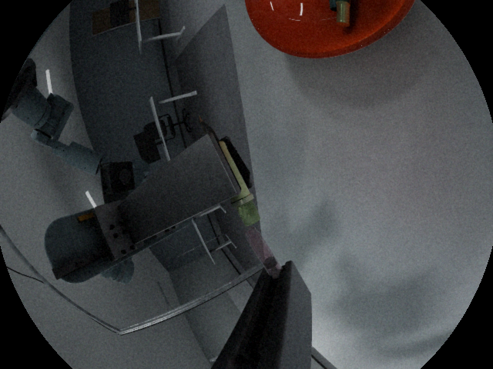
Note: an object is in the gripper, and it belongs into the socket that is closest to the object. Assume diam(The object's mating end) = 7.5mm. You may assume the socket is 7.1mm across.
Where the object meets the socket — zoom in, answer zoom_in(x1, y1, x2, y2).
zoom_in(190, 200, 290, 300)
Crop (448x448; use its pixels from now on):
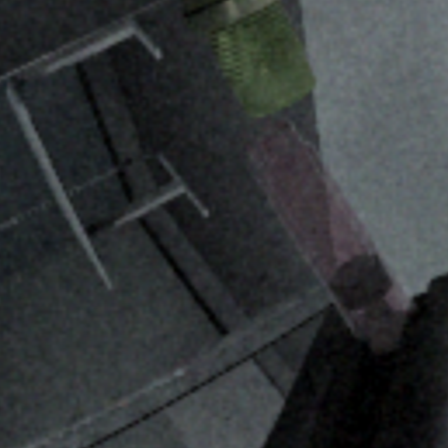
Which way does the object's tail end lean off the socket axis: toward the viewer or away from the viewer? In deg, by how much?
away, 3°
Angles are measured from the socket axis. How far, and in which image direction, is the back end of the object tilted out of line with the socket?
4° to the right
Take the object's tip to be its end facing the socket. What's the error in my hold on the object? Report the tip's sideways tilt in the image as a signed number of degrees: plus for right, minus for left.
-4°
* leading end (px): (267, 133)
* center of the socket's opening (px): (283, 100)
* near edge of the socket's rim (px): (286, 106)
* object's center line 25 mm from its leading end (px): (374, 304)
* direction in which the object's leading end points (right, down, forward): [-0.50, -0.86, -0.05]
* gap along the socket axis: 3 mm
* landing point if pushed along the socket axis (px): (256, 112)
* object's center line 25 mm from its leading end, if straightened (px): (362, 316)
